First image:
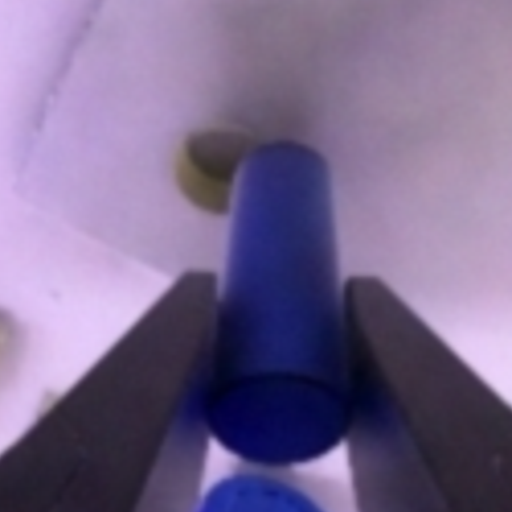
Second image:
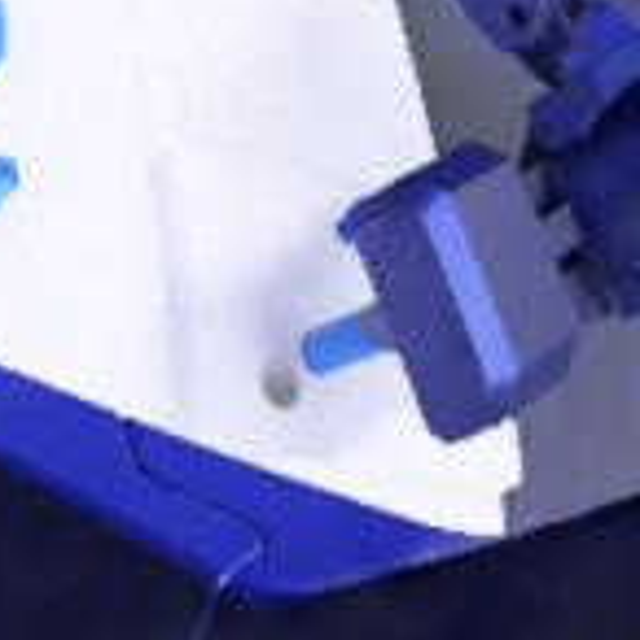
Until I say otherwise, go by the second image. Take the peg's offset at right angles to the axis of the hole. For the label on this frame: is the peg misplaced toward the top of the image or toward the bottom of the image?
Top

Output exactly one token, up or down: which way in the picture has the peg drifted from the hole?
up

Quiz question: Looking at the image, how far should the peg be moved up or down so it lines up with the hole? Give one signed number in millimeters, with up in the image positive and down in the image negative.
-1.8 mm

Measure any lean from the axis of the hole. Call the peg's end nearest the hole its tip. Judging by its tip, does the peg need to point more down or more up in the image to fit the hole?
down

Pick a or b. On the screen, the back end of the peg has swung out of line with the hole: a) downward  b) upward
a

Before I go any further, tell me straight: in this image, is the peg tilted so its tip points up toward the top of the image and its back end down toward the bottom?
Yes

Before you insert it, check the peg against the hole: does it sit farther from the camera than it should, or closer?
Farther

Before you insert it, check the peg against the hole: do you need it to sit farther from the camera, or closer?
Closer
